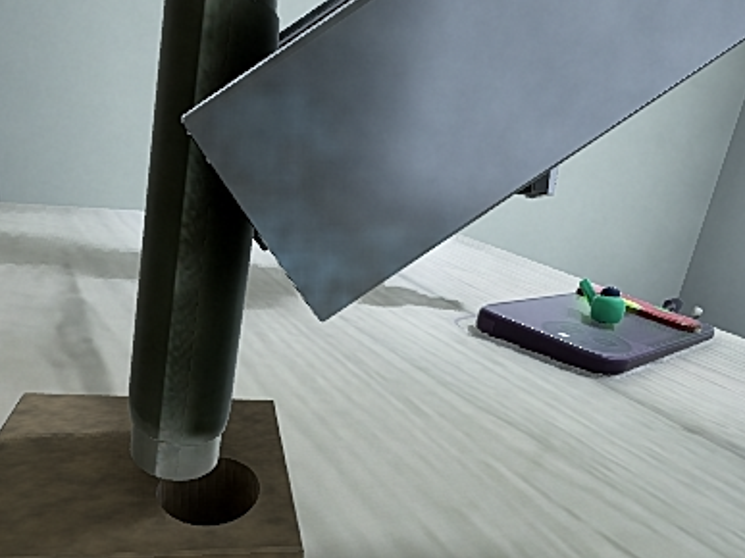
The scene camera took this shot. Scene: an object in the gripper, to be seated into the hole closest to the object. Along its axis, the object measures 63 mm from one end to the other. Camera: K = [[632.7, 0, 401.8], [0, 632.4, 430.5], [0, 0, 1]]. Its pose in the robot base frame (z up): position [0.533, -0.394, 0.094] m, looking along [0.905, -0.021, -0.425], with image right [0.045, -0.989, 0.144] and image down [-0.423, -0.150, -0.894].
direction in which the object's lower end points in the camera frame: [-0.24, 0.89, 0.39]
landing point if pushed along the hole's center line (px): (175, 479)
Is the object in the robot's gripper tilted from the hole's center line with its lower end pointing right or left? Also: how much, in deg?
left, 6°
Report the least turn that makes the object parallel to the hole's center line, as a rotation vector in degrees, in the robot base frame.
[-6, -2, 0]
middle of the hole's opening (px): (209, 488)
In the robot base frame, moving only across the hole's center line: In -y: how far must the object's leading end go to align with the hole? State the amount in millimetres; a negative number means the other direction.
5.1
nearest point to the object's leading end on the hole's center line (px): (210, 462)
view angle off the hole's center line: 58°
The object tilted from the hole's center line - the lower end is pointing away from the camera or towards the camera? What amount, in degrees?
0°
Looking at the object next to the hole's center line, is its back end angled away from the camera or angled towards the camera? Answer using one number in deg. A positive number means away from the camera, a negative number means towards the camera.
0
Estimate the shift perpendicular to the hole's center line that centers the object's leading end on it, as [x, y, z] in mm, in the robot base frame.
[-0.9, -5.1, 0.0]
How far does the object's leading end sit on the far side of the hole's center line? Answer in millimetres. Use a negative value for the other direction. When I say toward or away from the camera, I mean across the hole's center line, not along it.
2.5
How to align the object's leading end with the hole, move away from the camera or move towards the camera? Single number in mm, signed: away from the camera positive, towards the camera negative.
-2.5
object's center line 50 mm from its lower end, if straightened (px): (171, 29)
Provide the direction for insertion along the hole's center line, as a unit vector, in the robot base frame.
[0.00, 0.00, -1.00]
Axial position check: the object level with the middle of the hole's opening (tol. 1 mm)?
no
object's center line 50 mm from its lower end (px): (223, 42)
